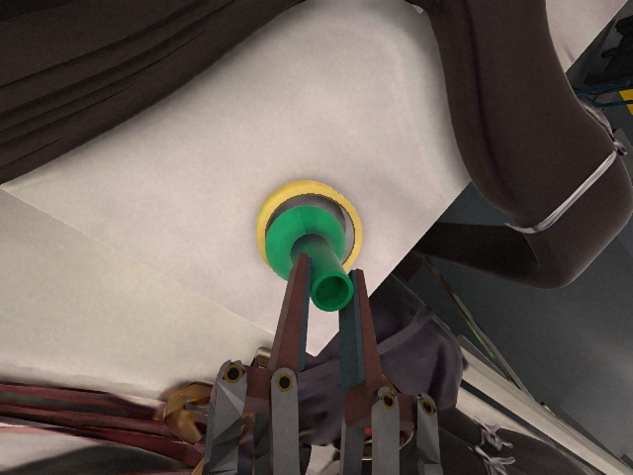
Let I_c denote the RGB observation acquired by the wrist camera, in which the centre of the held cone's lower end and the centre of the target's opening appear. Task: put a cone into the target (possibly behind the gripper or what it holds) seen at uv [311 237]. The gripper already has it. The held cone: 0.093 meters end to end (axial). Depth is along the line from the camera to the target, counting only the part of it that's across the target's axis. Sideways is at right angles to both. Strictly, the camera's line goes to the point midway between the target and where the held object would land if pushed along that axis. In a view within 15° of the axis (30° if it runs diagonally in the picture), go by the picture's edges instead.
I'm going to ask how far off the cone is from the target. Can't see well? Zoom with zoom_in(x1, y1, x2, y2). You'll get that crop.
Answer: zoom_in(190, 110, 420, 340)
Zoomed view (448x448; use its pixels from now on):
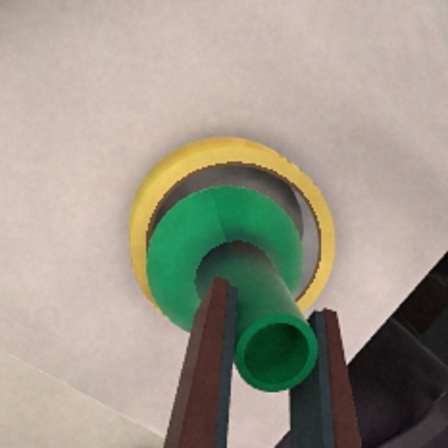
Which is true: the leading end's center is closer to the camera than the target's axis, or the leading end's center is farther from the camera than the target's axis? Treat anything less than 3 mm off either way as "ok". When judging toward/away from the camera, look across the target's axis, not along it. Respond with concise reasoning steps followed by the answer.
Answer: Leading end at (226, 264), target at (236, 248)
Gap along the axis ≈ 9.8 mm
Pushed straight in, it lands at (223, 257)
Its miss has a component of 2.5 px farther from the camera
Scale that way ≈ 2.05 px/mm
Offset = 2.5 / 2.05 = 1.2 mm
Answer: ok
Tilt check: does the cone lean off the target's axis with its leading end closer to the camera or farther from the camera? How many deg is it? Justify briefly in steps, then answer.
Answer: Leading end at (226, 264)
50 mm back along its center line: (247, 303)
If it were straight, that would be at (244, 312)
The difference has a component of 6.4 px closer to the camera
At about 2.58 px/mm, that's 6.4 / 2.58 = 2.5 mm
Its tail end leans asin(2.5 / 50) = 3° that way, so its leading end points farther from the camera
Answer: farther, 3°
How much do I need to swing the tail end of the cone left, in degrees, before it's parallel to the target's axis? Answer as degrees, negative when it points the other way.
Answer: 2
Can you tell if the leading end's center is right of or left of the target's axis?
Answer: left
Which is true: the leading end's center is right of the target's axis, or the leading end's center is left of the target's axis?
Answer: left
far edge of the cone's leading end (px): (255, 329)
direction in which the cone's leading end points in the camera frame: [-0.18, -0.25, 0.95]
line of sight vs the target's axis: 20°
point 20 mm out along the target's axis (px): (243, 263)
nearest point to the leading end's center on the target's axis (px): (240, 255)
